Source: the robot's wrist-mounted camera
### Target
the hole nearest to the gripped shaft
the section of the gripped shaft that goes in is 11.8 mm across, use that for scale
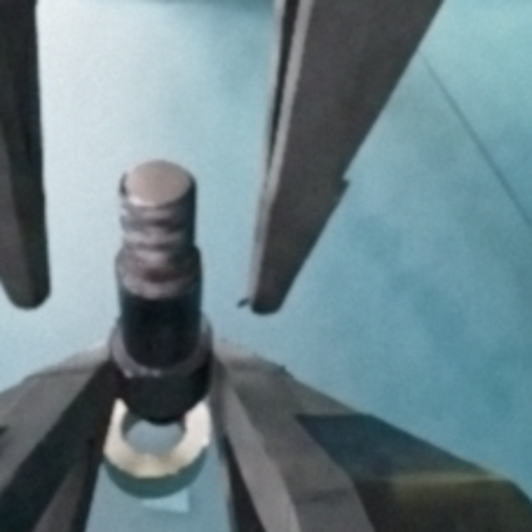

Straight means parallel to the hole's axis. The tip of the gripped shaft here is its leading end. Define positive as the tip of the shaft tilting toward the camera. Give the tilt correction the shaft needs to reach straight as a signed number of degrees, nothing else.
5
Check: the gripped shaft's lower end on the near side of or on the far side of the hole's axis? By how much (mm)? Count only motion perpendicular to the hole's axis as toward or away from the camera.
Far side, 0.1 mm
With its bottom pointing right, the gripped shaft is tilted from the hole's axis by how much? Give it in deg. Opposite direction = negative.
+1
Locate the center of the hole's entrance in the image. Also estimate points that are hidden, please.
(154, 423)
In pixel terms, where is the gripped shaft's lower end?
(162, 404)
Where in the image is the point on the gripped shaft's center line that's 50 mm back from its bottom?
(158, 254)
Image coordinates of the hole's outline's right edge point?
(188, 421)
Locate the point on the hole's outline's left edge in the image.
(120, 425)
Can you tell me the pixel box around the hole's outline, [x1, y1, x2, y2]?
[120, 394, 187, 455]
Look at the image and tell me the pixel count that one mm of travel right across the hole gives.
4.4
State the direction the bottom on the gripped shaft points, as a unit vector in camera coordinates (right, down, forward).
[-0.07, 0.72, 0.69]
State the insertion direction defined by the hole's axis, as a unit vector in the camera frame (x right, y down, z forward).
[-0.07, 0.78, 0.62]
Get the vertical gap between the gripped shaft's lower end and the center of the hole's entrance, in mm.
7.5 mm
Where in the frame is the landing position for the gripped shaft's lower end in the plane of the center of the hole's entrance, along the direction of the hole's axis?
(162, 422)
